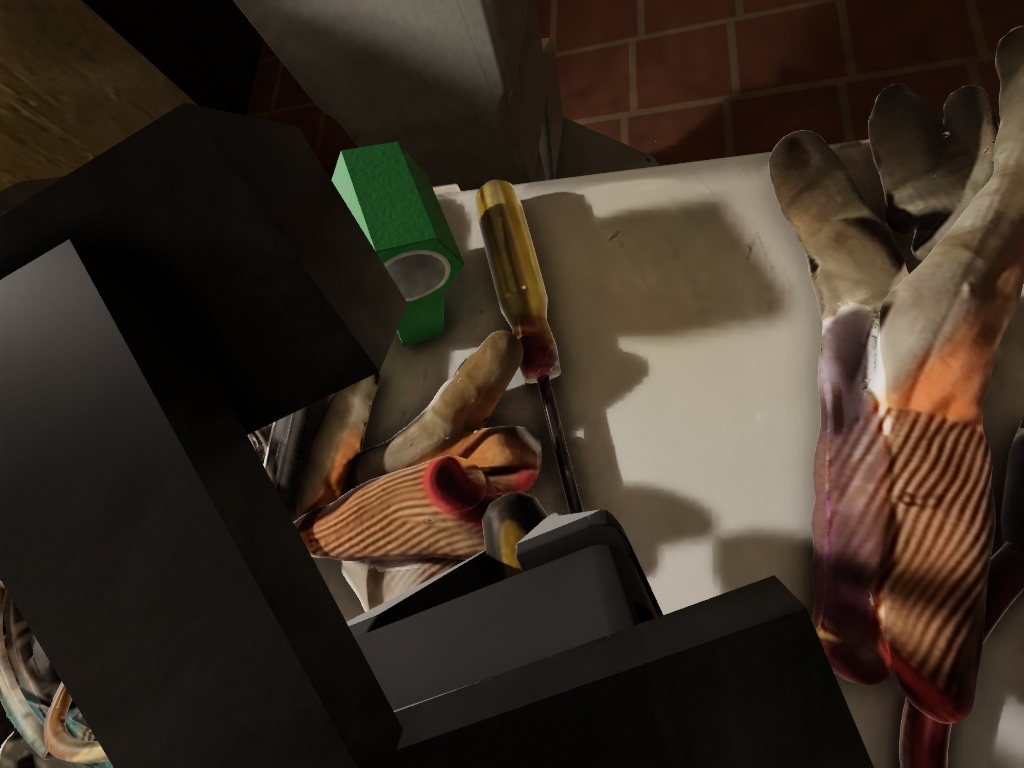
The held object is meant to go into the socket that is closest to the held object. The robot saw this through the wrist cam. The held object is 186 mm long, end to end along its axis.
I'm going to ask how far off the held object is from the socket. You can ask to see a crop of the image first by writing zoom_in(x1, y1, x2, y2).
zoom_in(270, 230, 700, 660)
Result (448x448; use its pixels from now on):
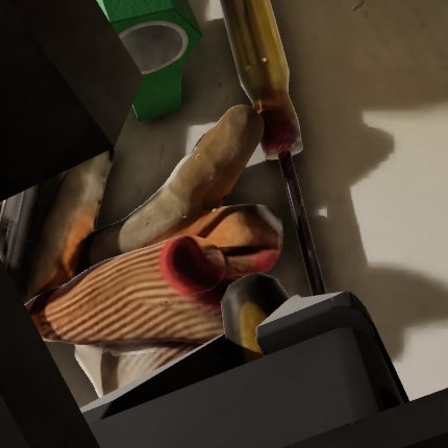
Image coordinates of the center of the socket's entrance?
[148, 49]
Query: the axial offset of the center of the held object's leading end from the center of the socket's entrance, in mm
99 mm
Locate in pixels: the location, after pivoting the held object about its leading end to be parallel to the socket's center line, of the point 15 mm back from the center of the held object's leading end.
[258, 317]
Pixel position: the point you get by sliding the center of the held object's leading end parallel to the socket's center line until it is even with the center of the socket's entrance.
[159, 54]
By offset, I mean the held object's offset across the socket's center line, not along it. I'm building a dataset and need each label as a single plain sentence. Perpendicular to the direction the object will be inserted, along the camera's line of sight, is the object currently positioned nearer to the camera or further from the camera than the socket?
It is positioned further from the camera.
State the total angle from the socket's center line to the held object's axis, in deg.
1°
